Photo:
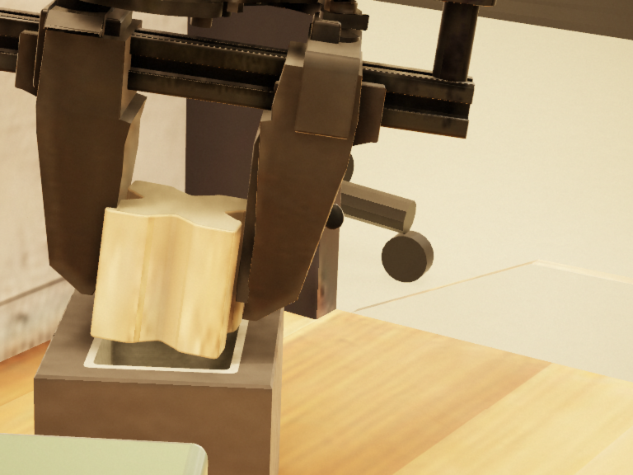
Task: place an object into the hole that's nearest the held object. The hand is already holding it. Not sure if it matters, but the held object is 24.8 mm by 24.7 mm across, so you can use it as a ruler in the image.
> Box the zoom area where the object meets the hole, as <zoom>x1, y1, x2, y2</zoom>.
<zoom>30, 140, 330, 440</zoom>
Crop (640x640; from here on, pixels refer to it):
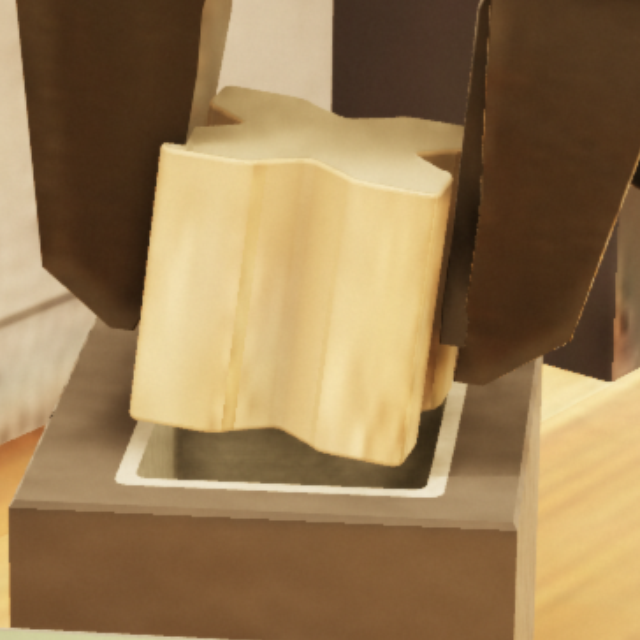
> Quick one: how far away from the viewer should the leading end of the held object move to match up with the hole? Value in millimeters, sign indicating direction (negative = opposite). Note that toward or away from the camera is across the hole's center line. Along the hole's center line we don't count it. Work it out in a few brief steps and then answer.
Leading end at [294, 402], hole at [297, 430]
Gap along the axis ≈ 2.8 mm
Pushed straight in, it lands at [294, 431]
Its miss has a component of 1.6 px toward the viewer
Scale that way ≈ 4.1 px/mm
Offset = 1.6 / 4.1 = 0.4 mm
So: 0.4
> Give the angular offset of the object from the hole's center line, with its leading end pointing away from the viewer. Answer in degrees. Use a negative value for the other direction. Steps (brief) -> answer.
If it were straight, the object would be seen about 69° from end-on
It's seen about 71° from end-on
Its top leans 71 - 69 = 2° away from the viewer, so its leading end points toward the viewer
So: -2
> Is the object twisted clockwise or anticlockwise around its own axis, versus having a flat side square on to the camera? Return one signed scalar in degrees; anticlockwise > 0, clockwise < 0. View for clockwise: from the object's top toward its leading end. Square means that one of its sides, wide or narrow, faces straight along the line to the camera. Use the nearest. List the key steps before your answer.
Across its leading end, its midline runs from [161, 378] to [429, 427]
Square to the camera, that would run from [157, 385] to [431, 419]
So it's rolled about 10° clockwise
So: -10
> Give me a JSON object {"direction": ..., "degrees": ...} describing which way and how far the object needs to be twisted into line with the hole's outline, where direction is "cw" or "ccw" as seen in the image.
{"direction": "ccw", "degrees": 6}
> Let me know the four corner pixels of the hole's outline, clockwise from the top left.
[174, 373], [449, 385], [428, 491], [134, 477]
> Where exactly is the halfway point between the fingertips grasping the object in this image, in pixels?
[307, 314]
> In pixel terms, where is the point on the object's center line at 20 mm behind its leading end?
[322, 189]
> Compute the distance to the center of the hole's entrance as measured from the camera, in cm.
35.4 cm
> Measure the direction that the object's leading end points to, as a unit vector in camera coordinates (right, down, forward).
[-0.14, 0.95, 0.27]
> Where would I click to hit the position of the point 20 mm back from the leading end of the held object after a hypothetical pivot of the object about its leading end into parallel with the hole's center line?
[297, 190]
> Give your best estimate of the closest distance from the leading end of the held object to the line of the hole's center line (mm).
0.5 mm
